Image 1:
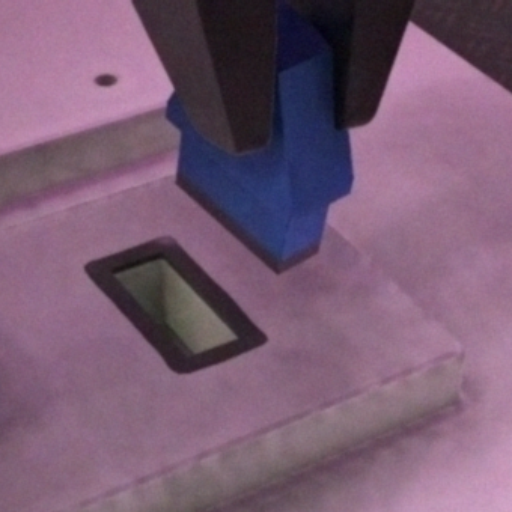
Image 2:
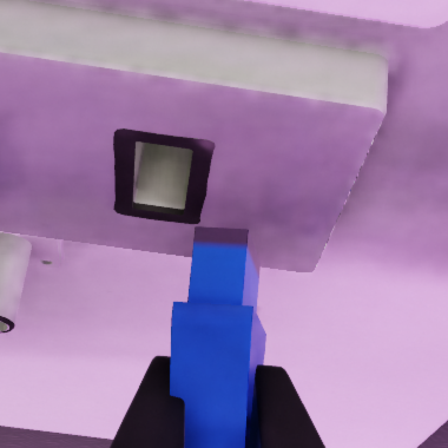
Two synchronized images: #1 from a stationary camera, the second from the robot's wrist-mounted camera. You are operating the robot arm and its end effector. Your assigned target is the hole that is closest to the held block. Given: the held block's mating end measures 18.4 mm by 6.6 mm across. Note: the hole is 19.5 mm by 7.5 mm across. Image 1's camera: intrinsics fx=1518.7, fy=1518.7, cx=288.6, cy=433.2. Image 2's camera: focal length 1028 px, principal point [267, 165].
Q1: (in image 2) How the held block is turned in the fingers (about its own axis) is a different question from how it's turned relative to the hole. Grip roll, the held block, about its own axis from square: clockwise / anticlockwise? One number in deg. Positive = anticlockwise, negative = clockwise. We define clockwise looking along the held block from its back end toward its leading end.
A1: 14

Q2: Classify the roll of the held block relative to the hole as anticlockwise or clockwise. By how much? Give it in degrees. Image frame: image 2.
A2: 11° anticlockwise

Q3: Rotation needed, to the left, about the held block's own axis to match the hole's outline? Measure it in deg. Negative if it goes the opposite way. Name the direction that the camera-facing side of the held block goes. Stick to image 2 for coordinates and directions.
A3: -11

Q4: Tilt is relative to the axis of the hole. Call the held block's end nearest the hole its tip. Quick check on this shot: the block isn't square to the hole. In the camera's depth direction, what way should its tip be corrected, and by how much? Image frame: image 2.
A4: Away from the camera, 11°

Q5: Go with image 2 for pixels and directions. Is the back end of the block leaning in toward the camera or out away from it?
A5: away

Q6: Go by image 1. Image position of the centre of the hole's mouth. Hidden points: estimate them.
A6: [174, 302]

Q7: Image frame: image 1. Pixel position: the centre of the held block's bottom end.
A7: [245, 217]

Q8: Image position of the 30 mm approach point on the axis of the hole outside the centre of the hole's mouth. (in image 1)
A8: [164, 74]

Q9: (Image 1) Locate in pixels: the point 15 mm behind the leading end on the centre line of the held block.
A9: [263, 116]

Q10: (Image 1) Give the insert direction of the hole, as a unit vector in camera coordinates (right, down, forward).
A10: [-0.02, 0.74, 0.68]

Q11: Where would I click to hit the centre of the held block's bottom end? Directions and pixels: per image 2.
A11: [229, 245]

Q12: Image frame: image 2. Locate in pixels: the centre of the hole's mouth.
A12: [160, 180]

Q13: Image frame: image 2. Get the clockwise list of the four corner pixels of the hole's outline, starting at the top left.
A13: [134, 140], [194, 149], [184, 216], [131, 208]

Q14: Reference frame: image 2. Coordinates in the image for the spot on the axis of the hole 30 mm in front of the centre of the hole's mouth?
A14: [125, 401]

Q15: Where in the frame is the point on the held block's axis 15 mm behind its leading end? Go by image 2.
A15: [219, 362]

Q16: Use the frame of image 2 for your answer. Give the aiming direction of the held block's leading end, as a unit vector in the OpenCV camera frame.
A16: [0.07, -0.95, 0.31]

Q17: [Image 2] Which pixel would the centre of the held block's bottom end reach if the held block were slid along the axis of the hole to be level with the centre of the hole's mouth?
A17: [236, 190]

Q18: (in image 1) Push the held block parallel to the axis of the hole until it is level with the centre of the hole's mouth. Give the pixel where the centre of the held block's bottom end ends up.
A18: [245, 274]

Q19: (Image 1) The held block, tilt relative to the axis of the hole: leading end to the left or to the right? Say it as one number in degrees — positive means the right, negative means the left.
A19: -7

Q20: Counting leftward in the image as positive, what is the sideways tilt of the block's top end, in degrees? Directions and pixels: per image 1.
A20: -7°
